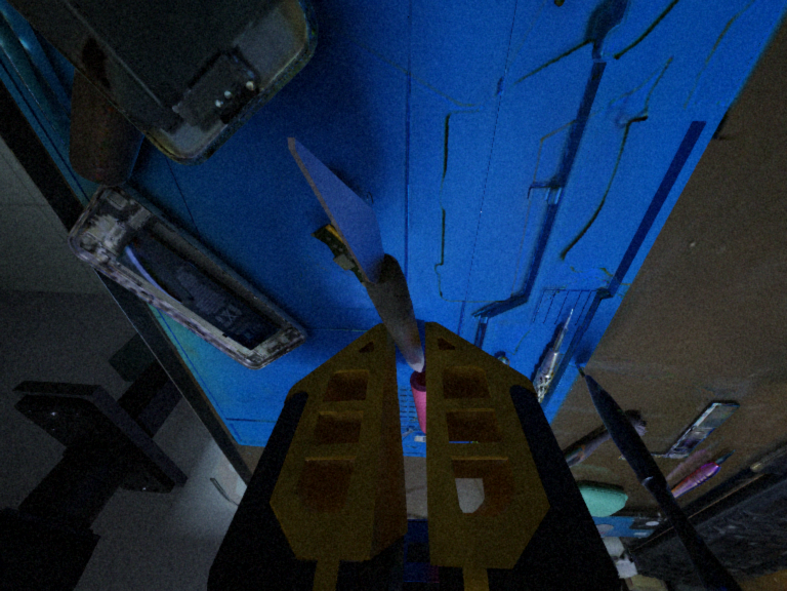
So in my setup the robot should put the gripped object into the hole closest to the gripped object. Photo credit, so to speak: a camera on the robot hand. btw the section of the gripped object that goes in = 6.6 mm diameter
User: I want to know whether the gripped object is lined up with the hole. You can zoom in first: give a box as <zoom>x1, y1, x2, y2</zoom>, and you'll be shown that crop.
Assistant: <zoom>360, 320, 470, 430</zoom>
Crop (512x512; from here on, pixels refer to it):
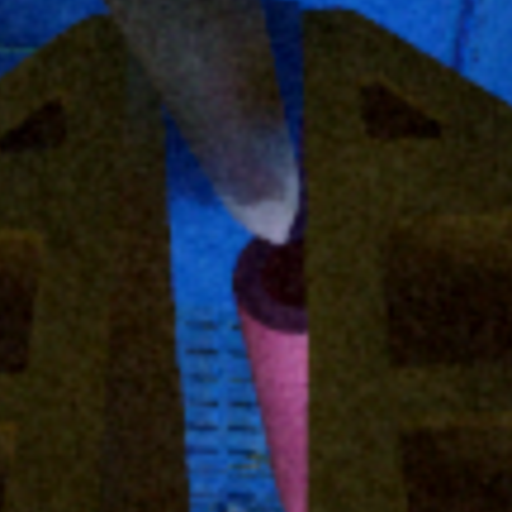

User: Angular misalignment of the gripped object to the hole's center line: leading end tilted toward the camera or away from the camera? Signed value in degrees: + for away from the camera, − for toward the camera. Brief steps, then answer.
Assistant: If it were straight, the gripped object would be seen about 40° from end-on
It's seen about 7° from end-on
Its tail end leans 40 - 7 = 33° toward the camera, so its leading end points away from the camera
=> 33

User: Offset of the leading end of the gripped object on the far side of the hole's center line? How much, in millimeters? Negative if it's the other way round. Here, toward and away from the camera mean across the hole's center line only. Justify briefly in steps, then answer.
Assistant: Leading end at (278, 235), hole at (302, 273)
Gap along the axis ≈ 1.9 mm
Pushed straight in, it lands at (280, 245)
Its miss has a component of 31.5 px away from the camera
Scale that way ≈ 6.72 px/mm
Offset = 31.5 / 6.72 = 4.7 mm
=> 4.7
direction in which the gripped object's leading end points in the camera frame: [0.13, 0.36, 0.92]
